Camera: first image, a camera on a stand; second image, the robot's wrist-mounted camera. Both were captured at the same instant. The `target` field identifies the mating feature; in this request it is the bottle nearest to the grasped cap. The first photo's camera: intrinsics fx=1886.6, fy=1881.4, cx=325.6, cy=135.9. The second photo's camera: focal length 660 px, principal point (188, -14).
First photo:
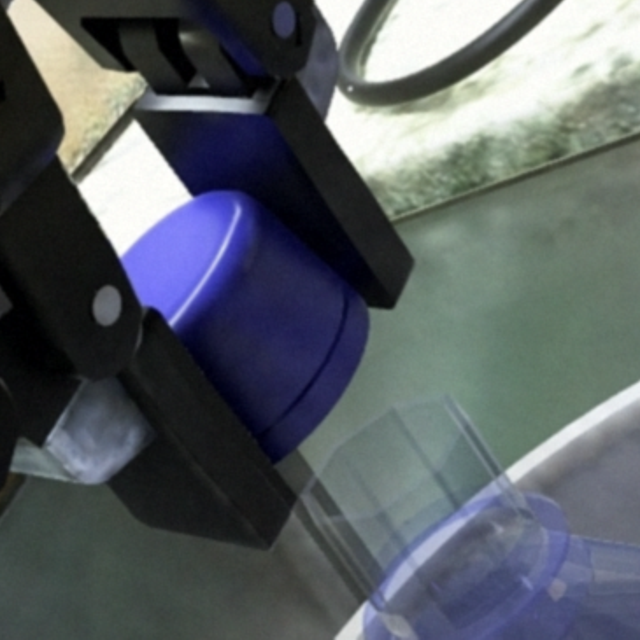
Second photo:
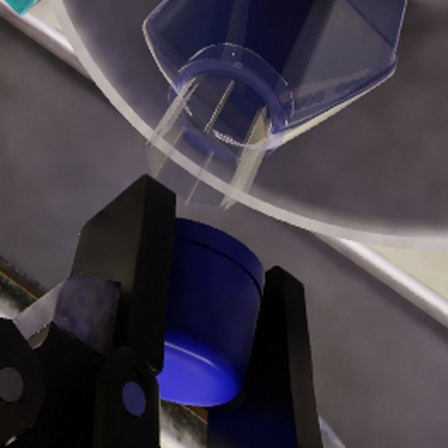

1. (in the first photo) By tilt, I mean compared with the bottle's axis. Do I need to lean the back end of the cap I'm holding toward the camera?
No.
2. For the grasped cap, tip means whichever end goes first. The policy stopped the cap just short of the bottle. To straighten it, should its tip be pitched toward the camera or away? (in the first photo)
Its tip should be pitched toward the camera.
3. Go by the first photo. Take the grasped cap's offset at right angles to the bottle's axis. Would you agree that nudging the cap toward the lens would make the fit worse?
Yes
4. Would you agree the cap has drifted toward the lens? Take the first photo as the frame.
Yes
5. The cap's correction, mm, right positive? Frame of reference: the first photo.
6 mm
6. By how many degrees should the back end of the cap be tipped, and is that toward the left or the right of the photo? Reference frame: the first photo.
11°, toward the right.
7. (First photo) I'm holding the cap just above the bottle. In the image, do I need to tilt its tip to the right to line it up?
No
